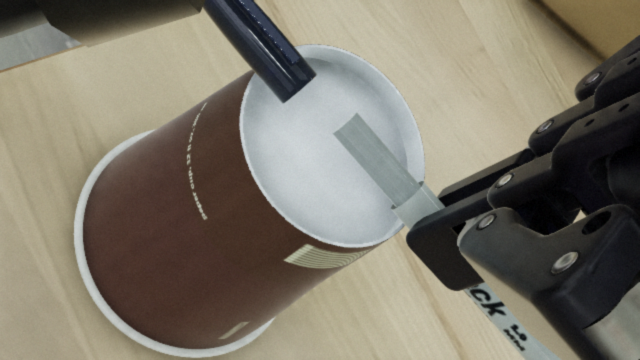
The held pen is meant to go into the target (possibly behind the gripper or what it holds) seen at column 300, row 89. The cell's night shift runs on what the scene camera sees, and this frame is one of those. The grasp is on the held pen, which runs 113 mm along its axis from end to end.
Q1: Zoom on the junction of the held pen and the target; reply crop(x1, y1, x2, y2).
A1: crop(250, 40, 420, 210)
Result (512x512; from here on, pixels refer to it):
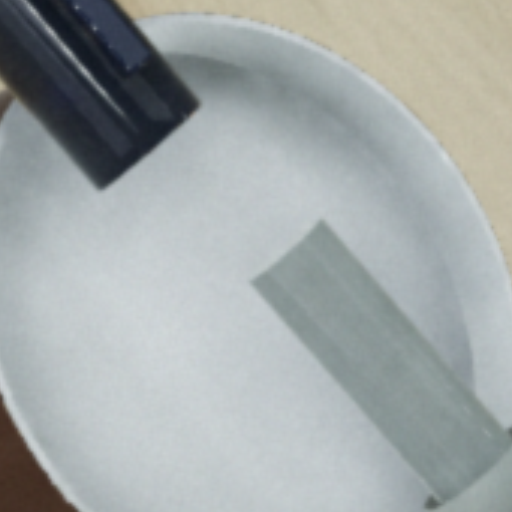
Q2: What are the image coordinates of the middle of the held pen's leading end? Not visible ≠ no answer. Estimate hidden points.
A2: (284, 249)
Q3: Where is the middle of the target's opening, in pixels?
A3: (151, 149)
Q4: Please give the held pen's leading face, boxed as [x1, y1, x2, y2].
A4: [247, 217, 321, 281]
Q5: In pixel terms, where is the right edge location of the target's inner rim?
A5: (195, 111)
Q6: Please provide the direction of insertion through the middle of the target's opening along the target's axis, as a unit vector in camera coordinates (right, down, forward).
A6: [-0.65, -0.75, -0.12]
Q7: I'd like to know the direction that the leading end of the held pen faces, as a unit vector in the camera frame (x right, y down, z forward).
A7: [-0.66, -0.75, -0.12]
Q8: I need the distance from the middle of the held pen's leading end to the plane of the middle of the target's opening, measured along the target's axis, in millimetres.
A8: 14.7
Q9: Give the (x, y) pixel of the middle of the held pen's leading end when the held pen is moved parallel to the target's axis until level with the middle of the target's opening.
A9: (178, 125)
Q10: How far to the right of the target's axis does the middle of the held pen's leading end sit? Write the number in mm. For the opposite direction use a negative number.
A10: +3.2
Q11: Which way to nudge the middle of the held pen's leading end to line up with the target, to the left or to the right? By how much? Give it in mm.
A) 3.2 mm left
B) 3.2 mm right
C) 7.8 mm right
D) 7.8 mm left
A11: A
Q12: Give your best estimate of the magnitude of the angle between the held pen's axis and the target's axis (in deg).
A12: 0
